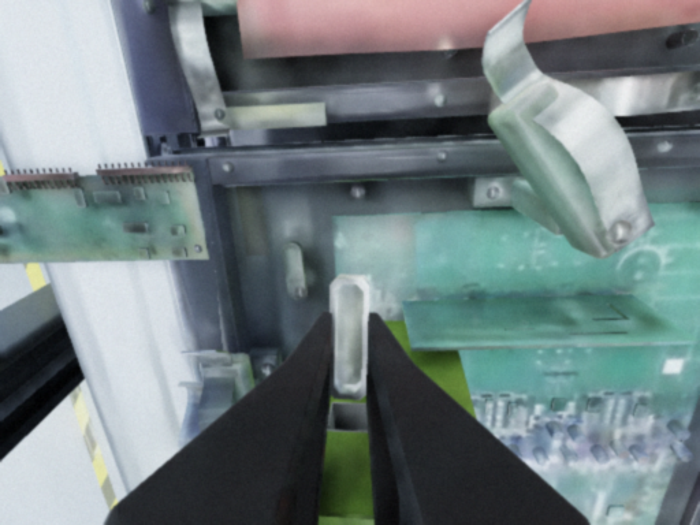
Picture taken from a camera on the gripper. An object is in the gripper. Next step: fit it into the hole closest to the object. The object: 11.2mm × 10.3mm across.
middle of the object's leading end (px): (348, 391)
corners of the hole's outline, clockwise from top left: (333, 403), (370, 404), (368, 431), (327, 429)
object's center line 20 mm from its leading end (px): (350, 327)
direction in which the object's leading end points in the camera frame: [-0.02, 0.99, 0.11]
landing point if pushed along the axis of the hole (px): (350, 422)
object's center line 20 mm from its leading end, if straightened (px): (345, 335)

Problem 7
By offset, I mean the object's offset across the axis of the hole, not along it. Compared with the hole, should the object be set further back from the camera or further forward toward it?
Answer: Further back

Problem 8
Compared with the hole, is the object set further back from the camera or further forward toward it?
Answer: Further forward

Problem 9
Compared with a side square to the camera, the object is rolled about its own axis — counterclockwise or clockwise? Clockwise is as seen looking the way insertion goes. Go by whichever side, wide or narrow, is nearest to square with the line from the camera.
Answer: clockwise

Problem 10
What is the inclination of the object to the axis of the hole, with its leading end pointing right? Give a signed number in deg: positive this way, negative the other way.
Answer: -4

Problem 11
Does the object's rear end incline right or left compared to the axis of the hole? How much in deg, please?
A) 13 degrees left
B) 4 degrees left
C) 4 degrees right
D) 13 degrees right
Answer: C

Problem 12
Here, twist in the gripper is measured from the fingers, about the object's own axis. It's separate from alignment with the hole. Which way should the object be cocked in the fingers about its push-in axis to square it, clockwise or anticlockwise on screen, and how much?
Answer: anticlockwise, 5°

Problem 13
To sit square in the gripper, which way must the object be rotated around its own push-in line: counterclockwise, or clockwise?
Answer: It must be rotated counterclockwise, by 5 degrees.

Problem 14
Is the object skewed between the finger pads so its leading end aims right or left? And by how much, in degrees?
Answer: 0 degrees

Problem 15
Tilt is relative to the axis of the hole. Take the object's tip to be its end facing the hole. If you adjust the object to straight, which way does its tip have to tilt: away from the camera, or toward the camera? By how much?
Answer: Away from the camera, 15 degrees

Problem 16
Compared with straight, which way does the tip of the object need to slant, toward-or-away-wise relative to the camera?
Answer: Away from the camera
